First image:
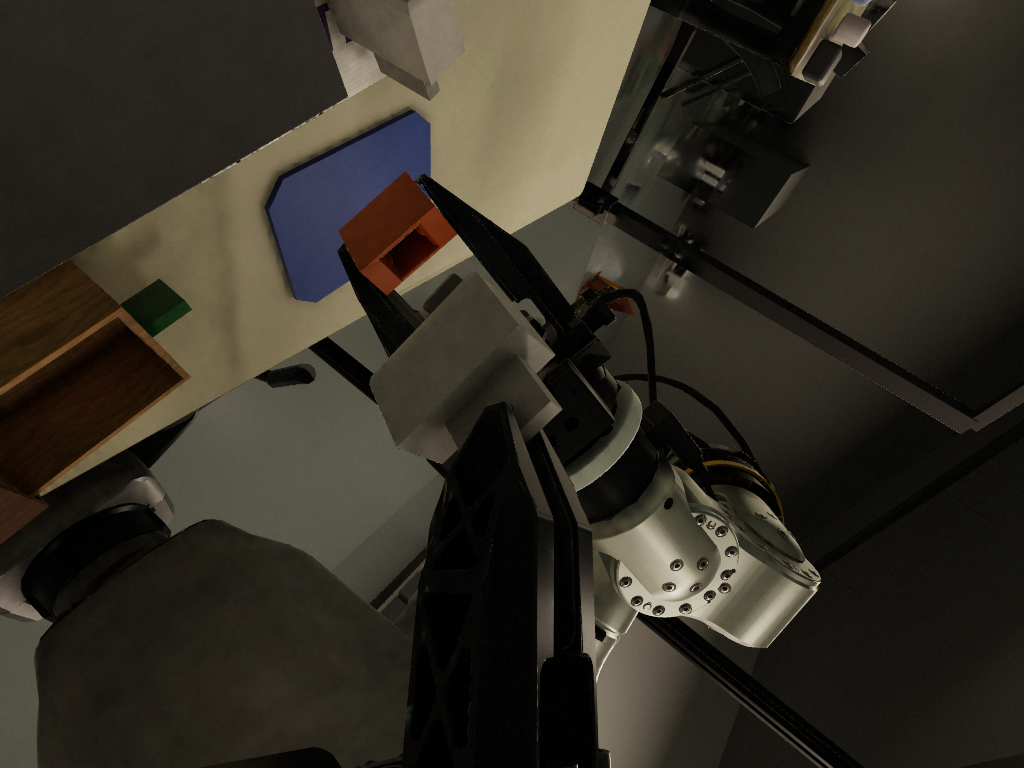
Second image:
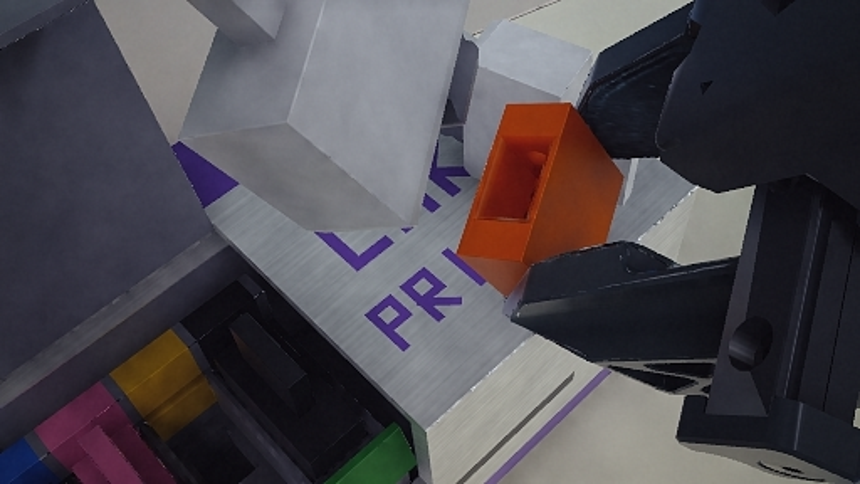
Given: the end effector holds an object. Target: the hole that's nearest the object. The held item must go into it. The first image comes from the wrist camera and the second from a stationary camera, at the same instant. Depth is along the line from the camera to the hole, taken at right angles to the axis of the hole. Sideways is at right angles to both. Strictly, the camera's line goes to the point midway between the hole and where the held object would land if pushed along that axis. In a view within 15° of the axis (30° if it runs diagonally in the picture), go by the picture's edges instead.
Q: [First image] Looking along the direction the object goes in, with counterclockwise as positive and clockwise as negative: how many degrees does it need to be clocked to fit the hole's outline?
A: -7°
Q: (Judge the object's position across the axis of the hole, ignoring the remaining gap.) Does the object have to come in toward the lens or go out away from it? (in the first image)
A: in
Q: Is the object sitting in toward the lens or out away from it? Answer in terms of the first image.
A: out
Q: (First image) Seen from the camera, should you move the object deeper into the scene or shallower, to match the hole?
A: Shallower
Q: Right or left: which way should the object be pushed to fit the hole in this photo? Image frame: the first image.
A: It should be pushed to the left.
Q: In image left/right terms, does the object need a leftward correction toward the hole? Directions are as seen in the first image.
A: Yes
